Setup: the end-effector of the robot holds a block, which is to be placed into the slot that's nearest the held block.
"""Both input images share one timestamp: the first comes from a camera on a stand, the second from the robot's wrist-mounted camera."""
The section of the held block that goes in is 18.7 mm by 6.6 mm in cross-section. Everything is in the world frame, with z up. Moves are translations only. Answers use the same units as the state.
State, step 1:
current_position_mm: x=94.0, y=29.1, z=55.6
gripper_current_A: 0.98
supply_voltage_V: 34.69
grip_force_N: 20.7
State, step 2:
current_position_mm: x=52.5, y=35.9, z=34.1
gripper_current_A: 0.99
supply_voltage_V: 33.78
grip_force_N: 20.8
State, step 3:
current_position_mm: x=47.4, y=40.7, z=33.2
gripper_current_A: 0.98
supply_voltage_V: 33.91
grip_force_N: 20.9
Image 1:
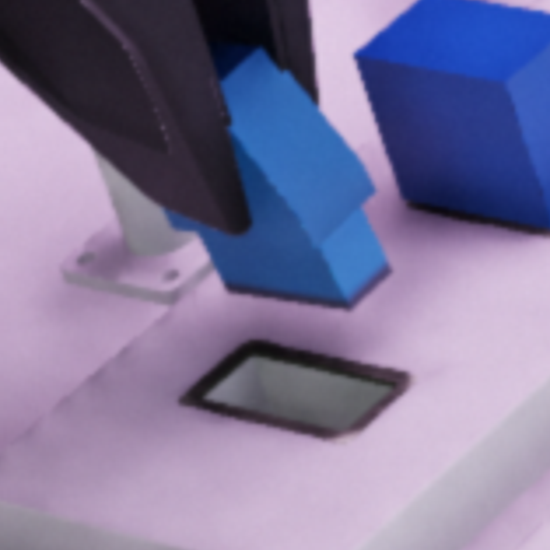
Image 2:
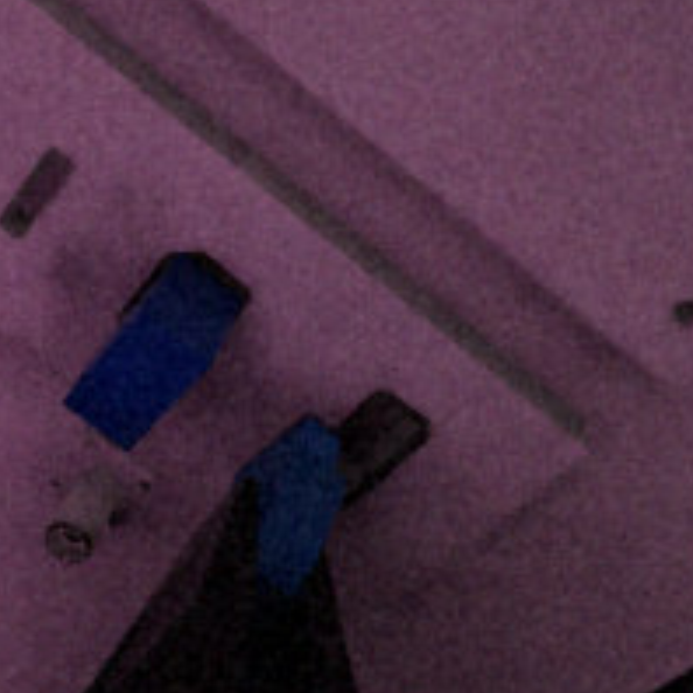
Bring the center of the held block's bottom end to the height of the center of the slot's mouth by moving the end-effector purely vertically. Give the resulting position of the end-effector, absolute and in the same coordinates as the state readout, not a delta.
x=47.4, y=40.7, z=28.0
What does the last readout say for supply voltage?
33.91 V
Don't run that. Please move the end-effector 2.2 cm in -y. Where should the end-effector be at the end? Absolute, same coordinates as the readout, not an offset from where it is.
x=47.4, y=18.7, z=33.2
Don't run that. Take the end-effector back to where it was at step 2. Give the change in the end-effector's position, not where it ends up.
x=5.1, y=-4.8, z=0.9
